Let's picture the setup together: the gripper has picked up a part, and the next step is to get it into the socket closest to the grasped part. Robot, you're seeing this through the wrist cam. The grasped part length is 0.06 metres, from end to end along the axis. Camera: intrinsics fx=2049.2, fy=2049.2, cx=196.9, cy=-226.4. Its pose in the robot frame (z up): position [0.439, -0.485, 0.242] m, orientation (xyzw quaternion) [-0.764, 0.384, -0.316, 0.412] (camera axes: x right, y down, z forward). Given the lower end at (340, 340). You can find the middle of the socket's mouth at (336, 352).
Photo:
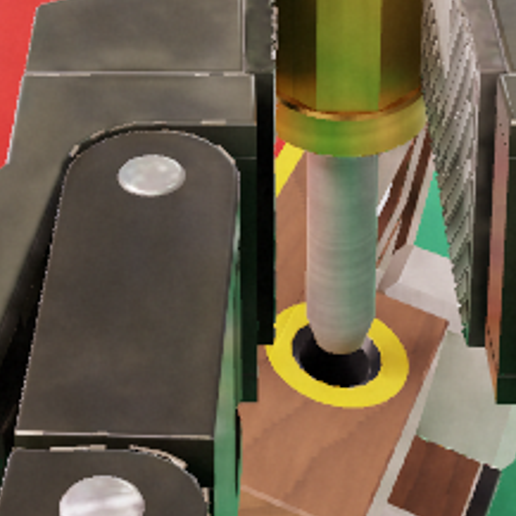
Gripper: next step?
Tilt the part's top 11° right, pivoting on its lower end. Move the part 1.8 mm to the far side. Then guide it straight in.
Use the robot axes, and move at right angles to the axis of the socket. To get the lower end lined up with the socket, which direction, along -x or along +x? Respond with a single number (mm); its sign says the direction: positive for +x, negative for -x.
1.7
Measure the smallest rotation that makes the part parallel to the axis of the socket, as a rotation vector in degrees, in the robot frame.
[11, 2, 0]
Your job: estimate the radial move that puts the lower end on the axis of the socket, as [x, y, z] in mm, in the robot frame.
[1.7, 0.5, 0.0]
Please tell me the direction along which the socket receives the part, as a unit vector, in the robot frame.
[0.00, 0.00, -1.00]
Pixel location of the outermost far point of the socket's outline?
(343, 326)
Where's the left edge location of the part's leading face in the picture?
(312, 336)
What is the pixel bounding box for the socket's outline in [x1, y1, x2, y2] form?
[297, 324, 376, 382]
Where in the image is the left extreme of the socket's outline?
(297, 340)
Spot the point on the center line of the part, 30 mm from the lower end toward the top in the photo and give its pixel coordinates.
(344, 48)
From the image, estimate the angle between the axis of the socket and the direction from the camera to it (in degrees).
48°
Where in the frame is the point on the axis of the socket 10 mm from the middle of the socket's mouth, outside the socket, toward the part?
(359, 267)
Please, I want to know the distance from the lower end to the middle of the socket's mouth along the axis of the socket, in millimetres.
3.0 mm
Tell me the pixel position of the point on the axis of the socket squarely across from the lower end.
(343, 327)
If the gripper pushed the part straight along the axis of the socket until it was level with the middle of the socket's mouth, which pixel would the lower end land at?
(333, 366)
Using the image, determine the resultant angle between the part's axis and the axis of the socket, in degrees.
11°
